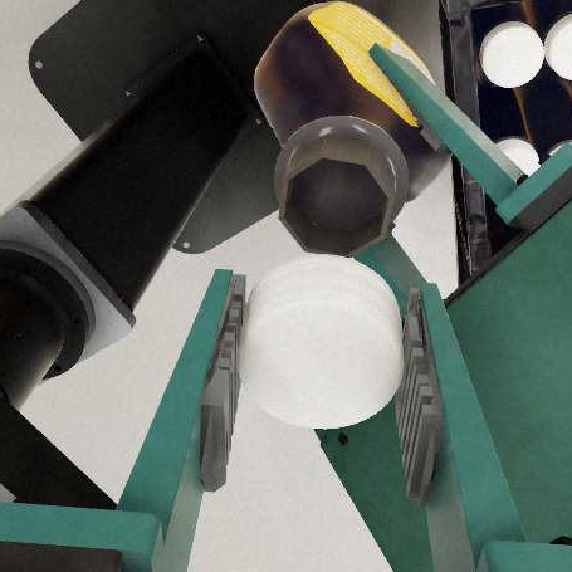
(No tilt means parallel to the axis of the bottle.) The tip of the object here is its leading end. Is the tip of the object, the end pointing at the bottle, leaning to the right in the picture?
No

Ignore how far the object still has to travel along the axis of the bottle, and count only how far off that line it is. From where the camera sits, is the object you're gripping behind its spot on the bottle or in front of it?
Behind

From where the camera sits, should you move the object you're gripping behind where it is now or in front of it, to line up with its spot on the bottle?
In front
